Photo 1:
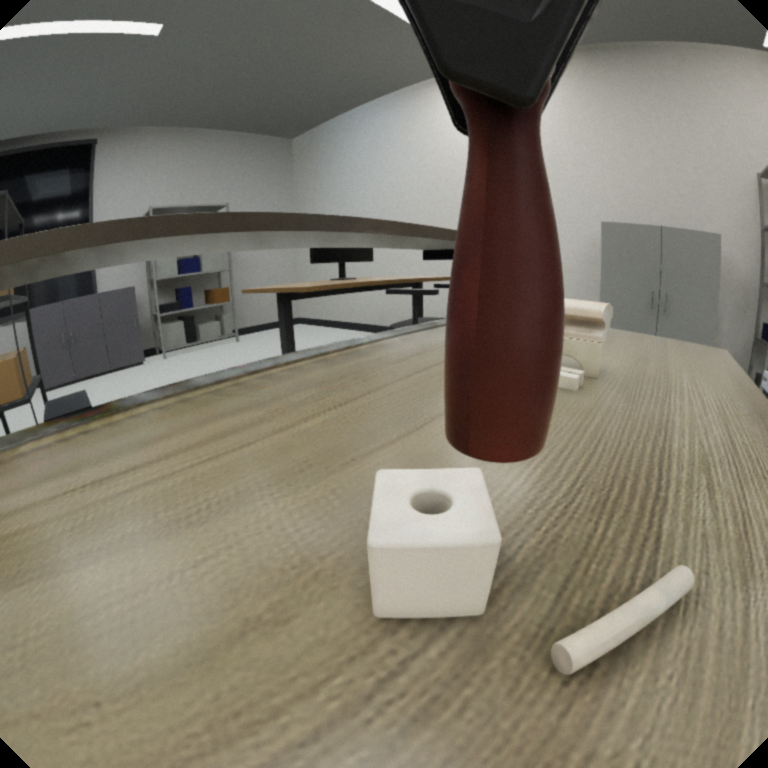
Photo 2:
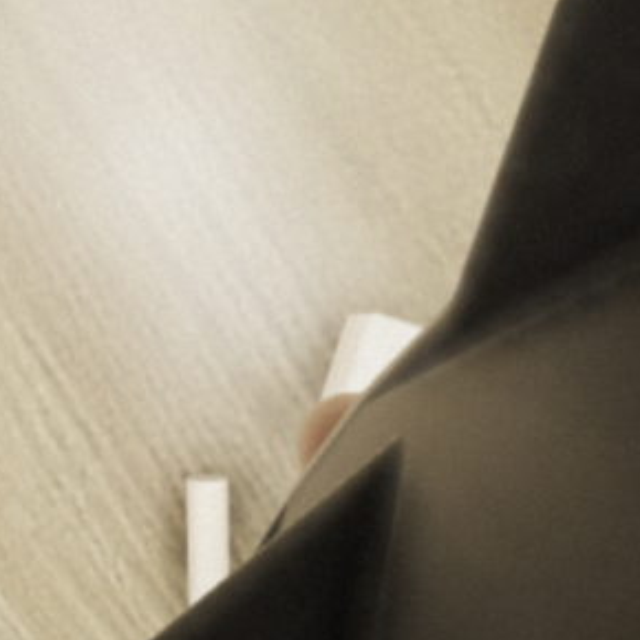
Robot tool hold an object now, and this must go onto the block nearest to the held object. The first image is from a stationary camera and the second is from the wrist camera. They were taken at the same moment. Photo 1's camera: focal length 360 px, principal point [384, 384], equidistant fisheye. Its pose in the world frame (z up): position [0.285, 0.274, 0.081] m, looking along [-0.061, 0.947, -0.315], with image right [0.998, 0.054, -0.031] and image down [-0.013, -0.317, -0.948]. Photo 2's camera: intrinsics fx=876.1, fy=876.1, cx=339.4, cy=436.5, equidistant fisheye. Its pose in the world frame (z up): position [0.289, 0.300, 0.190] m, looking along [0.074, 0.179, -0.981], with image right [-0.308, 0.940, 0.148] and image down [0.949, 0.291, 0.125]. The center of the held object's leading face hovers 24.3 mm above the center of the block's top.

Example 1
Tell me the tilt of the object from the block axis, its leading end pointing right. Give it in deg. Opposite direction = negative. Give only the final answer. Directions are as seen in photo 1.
-1
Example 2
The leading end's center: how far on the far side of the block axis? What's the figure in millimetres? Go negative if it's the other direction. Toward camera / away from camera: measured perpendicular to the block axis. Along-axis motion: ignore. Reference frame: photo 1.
-14.1
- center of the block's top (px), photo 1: [432, 499]
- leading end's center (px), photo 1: [495, 439]
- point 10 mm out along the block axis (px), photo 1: [433, 464]
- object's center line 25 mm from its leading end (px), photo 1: [507, 289]
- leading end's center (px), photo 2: [350, 445]
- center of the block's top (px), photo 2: [422, 407]
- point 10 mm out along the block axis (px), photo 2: [435, 412]
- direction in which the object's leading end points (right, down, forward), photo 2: [-0.14, -0.14, 0.98]
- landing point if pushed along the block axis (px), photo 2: [329, 428]
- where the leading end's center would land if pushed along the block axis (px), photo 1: [480, 543]
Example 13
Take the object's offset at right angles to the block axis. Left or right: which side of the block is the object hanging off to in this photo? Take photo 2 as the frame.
left
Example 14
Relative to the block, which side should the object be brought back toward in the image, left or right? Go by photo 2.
Right
